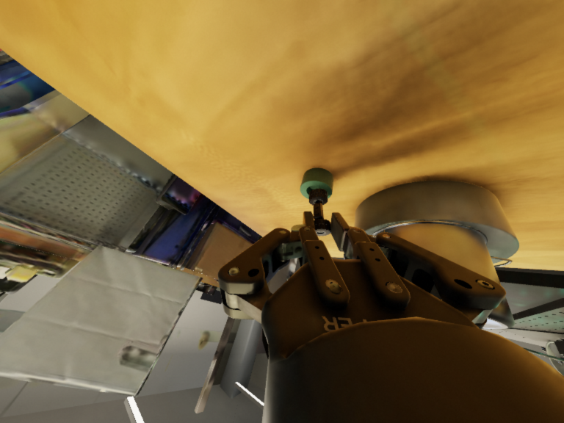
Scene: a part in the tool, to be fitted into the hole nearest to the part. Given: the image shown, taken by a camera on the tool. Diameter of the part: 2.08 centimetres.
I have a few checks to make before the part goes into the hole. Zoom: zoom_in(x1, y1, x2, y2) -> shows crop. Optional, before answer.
zoom_in(260, 150, 360, 250)
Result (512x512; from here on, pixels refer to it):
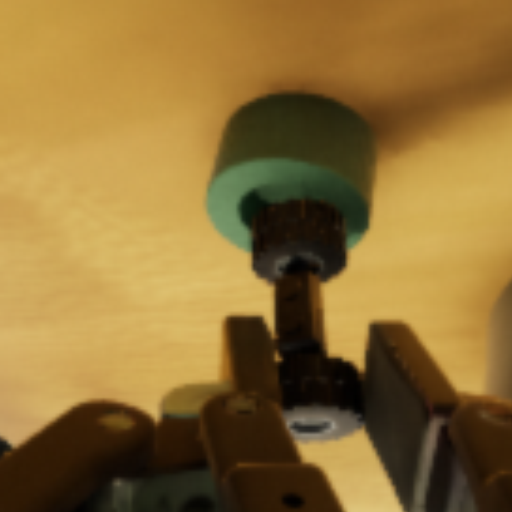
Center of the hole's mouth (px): [285, 215]
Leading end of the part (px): [296, 223]
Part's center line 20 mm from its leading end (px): [302, 300]
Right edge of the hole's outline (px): [333, 222]
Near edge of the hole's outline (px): [290, 184]
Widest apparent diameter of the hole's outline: 96 px
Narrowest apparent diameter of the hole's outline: 60 px
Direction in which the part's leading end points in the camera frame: [0.05, -0.88, 0.48]
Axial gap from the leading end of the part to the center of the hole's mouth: 3.6 mm
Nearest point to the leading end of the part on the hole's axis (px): [282, 227]
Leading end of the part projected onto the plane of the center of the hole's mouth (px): [298, 211]
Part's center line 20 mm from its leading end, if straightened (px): [282, 296]
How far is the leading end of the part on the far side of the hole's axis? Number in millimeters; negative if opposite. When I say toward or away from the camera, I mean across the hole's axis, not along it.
-2.2
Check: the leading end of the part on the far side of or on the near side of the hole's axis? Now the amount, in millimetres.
Near side, 2.2 mm
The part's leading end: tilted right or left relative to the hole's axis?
Left
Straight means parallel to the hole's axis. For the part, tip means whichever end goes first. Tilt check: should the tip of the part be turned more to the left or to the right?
right
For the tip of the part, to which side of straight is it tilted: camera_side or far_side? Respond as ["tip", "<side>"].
["tip", "camera_side"]
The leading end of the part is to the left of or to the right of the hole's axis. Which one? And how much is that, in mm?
Right, 2.9 mm
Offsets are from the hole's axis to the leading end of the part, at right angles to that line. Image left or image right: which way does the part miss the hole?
Image right
